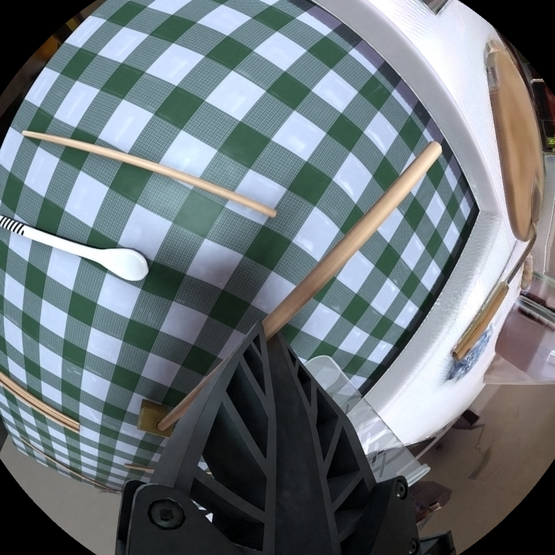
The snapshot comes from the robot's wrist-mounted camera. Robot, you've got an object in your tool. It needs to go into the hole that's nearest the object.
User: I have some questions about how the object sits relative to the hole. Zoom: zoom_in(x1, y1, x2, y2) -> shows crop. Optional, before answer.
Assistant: zoom_in(110, 390, 210, 490)
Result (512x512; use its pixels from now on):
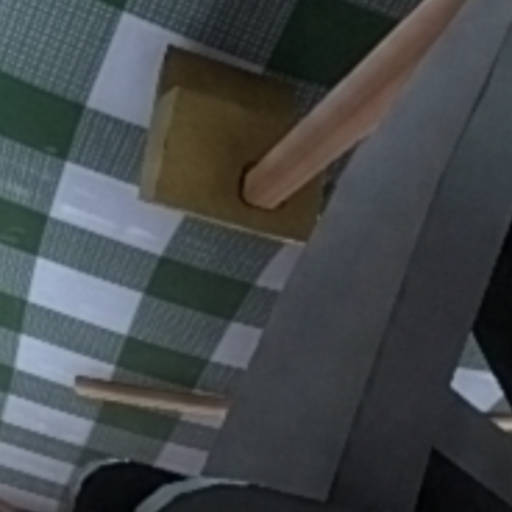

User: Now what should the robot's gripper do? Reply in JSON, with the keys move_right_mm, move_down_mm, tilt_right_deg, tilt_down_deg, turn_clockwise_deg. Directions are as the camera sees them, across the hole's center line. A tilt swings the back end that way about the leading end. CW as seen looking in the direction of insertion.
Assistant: {"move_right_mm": 1.2, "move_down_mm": -1.2, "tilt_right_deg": -1, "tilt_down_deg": 11, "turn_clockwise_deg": 0}

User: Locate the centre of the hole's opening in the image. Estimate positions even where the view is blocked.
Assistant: (264, 186)

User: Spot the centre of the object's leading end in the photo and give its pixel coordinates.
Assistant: (259, 191)

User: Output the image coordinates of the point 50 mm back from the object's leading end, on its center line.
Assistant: (333, 126)

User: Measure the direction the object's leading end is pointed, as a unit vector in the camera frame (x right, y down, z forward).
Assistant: [-0.59, 0.68, 0.43]

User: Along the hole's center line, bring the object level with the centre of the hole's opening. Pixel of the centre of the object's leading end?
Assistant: (256, 191)

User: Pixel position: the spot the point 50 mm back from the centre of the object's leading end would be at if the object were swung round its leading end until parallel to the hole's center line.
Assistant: (321, 190)
